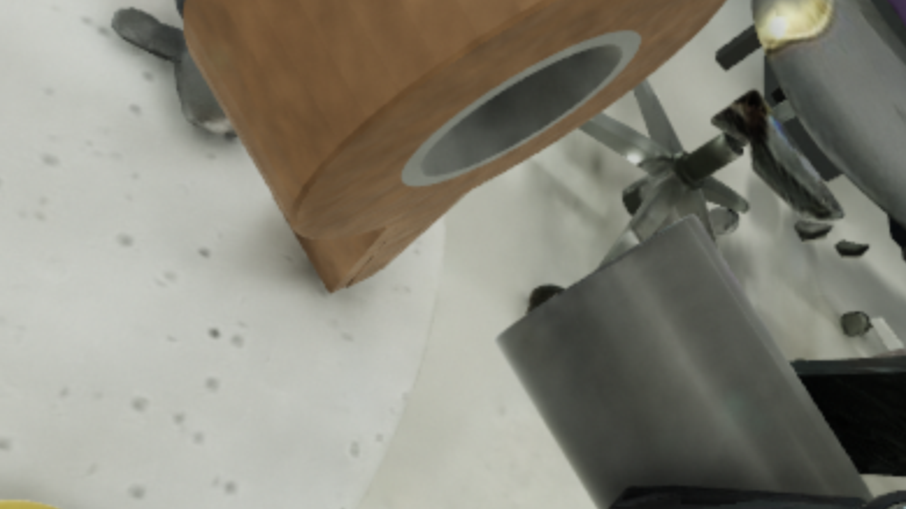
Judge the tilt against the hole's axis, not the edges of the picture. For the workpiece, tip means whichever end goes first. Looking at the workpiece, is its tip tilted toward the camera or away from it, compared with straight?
away

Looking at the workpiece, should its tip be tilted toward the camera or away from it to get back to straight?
toward

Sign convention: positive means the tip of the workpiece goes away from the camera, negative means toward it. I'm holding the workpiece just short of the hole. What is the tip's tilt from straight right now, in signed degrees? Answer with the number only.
2.7

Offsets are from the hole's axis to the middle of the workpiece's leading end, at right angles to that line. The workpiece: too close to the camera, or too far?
Too close

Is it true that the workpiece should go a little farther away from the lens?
Yes

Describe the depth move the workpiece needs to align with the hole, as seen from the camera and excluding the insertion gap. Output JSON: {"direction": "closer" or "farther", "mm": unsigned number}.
{"direction": "farther", "mm": 6.2}

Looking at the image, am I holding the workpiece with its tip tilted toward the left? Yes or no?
Yes

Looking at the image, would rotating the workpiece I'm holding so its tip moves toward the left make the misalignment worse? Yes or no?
Yes

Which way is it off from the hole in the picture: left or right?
Left

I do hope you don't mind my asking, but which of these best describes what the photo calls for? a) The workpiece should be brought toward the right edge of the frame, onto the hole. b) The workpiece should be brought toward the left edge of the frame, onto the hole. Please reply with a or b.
a

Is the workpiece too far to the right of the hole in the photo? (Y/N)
N
